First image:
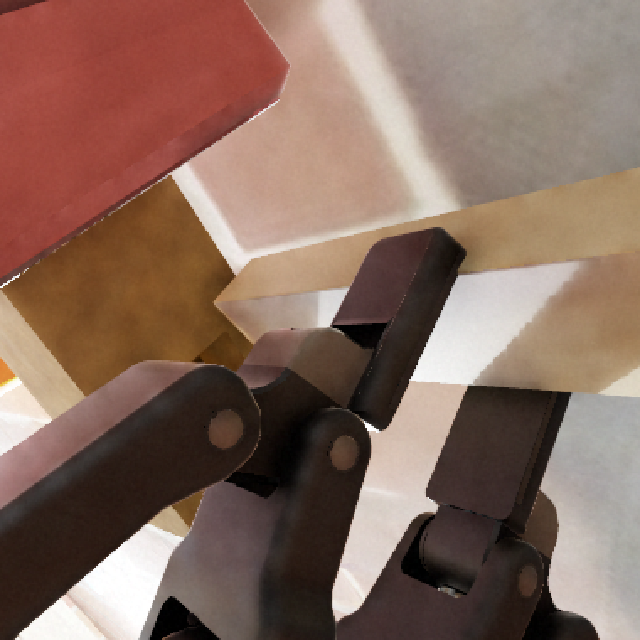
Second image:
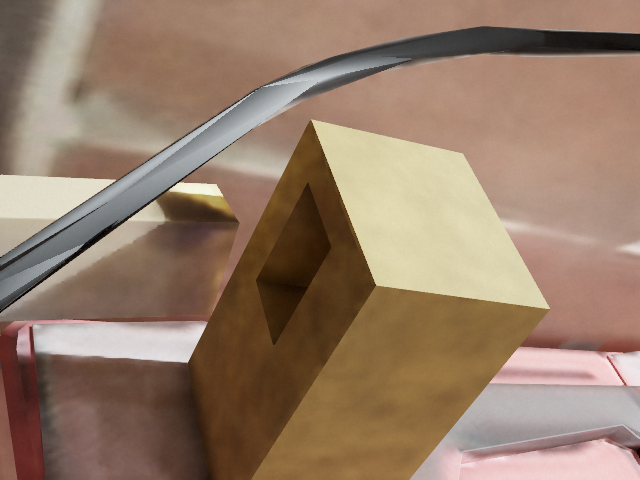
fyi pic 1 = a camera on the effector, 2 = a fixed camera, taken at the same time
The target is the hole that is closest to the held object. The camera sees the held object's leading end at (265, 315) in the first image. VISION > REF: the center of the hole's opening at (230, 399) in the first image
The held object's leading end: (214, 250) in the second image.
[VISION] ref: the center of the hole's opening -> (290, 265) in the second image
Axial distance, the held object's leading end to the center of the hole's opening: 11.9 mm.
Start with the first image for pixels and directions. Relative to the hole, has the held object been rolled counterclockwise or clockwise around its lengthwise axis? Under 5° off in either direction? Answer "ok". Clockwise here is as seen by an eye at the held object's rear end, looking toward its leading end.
Counterclockwise
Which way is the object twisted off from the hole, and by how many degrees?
Counterclockwise, 9°
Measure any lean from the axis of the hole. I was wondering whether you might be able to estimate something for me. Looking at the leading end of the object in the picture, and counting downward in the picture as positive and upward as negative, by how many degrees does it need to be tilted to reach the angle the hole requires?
+2°
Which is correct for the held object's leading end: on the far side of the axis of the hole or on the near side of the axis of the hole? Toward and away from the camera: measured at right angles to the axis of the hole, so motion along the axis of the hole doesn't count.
Far side
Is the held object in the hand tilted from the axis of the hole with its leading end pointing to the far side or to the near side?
Far side
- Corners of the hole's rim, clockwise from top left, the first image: (170, 380), (225, 330), (283, 415), (235, 470)
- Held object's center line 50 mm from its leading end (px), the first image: (353, 309)
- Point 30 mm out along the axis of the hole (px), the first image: (285, 403)
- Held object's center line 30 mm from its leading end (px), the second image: (113, 249)
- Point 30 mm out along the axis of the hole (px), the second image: (185, 250)
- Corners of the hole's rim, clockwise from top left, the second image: (308, 181), (331, 247), (273, 347), (255, 280)
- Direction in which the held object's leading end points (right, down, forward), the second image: [0.87, 0.02, 0.50]
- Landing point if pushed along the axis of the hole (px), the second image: (251, 255)
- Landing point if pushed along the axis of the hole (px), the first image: (244, 317)
